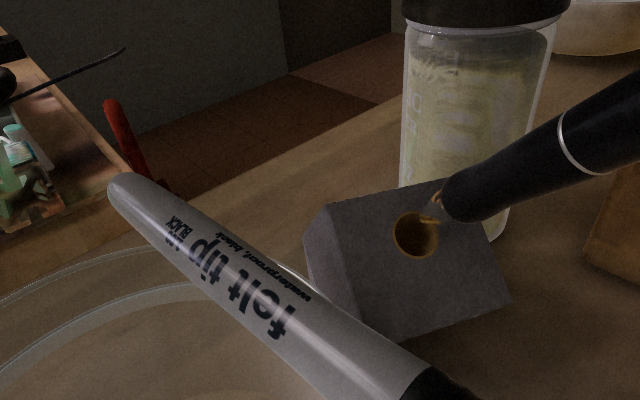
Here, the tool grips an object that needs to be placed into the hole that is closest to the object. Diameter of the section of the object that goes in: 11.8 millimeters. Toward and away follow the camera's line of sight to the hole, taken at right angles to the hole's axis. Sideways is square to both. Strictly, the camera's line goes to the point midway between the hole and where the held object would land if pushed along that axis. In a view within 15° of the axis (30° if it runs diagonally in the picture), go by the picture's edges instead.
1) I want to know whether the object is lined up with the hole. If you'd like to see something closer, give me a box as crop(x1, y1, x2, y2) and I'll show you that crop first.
crop(360, 140, 520, 300)
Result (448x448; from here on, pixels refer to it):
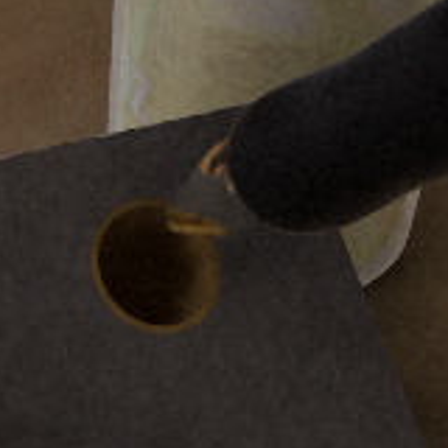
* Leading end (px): [176, 219]
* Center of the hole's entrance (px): [155, 265]
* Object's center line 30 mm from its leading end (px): [377, 124]
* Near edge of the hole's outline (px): [108, 293]
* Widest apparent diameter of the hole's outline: 125 px
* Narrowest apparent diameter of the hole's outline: 109 px
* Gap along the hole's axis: 8 mm
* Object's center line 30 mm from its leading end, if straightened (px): [362, 104]
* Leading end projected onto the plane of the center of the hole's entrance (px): [141, 241]
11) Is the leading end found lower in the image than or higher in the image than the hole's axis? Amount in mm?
Higher, 3 mm
